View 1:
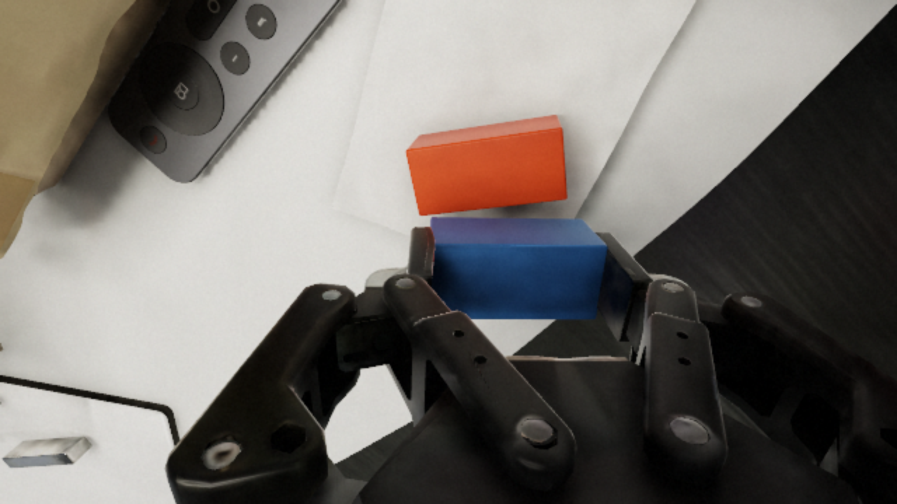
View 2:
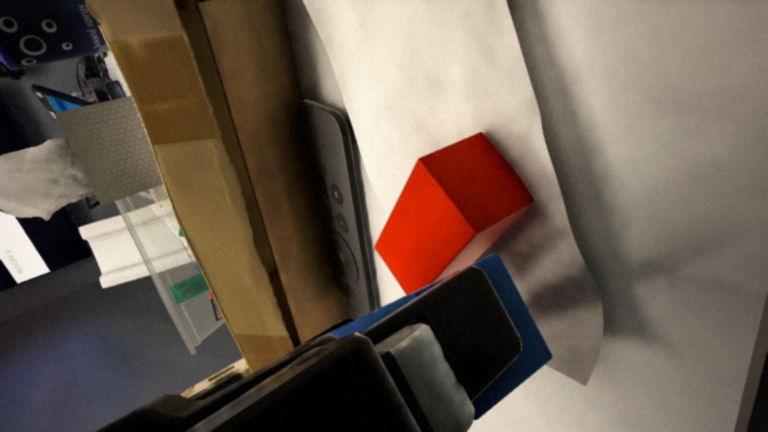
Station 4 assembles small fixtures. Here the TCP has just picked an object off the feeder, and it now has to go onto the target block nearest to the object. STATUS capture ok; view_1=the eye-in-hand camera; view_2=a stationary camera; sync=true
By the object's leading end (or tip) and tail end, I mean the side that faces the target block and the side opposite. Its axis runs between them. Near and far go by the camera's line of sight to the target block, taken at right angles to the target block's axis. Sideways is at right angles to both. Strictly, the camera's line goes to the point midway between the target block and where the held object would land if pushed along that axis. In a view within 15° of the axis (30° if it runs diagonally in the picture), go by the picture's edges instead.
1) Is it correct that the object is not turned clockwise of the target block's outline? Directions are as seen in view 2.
No
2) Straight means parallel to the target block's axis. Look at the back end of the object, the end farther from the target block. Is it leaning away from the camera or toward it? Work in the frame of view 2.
Toward it
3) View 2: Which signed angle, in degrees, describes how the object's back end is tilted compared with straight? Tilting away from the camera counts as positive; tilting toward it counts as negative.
-9°
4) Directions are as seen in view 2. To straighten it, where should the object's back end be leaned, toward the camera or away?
It should be leaned away from the camera.
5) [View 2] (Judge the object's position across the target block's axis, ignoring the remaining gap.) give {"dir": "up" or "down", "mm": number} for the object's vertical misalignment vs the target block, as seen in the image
{"dir": "down", "mm": 29}
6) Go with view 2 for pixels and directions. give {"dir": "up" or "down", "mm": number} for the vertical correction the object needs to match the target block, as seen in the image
{"dir": "up", "mm": 29}
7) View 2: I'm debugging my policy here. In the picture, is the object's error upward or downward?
Downward
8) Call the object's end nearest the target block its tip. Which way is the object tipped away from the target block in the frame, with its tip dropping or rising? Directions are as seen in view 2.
dropping
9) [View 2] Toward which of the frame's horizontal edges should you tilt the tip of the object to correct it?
Toward the top edge
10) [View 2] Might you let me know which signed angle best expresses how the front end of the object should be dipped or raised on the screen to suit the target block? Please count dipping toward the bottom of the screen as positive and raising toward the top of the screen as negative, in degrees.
-4°
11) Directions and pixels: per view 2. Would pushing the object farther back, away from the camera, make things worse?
No
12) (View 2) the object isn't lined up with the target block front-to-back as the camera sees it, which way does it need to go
back, away from the camera
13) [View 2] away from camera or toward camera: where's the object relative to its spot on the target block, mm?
toward camera, 8 mm
